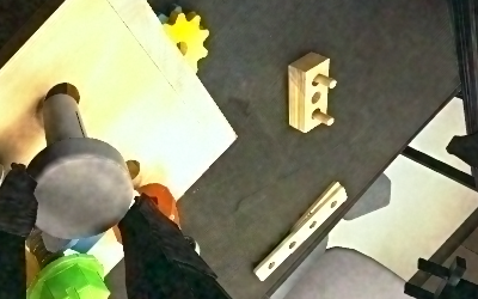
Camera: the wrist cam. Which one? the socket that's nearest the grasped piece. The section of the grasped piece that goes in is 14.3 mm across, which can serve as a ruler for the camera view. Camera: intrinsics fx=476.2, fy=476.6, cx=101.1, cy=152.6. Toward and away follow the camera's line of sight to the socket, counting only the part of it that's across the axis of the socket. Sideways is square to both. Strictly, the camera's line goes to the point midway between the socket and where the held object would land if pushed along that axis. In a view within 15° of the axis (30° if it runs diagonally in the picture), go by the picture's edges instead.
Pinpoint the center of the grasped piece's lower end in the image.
(60, 109)

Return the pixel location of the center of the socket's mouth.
(62, 100)

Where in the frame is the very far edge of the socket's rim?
(73, 111)

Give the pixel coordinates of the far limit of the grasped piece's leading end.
(71, 121)

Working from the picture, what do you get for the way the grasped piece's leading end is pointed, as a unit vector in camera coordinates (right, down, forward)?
[-0.18, -0.56, 0.81]

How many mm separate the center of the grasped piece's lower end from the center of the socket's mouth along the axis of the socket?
6.1 mm

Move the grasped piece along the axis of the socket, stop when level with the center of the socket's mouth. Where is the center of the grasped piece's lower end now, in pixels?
(53, 103)

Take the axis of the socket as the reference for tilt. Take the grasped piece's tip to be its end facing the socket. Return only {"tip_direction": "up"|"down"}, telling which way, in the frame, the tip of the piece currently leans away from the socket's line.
{"tip_direction": "up"}

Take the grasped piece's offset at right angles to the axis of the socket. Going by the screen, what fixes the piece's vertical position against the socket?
Bring it higher

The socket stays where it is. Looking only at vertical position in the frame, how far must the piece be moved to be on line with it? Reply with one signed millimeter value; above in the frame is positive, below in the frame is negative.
+3.0 mm

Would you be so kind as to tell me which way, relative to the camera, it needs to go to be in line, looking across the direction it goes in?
Away from the camera

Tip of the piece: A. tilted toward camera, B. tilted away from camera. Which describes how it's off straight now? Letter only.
B
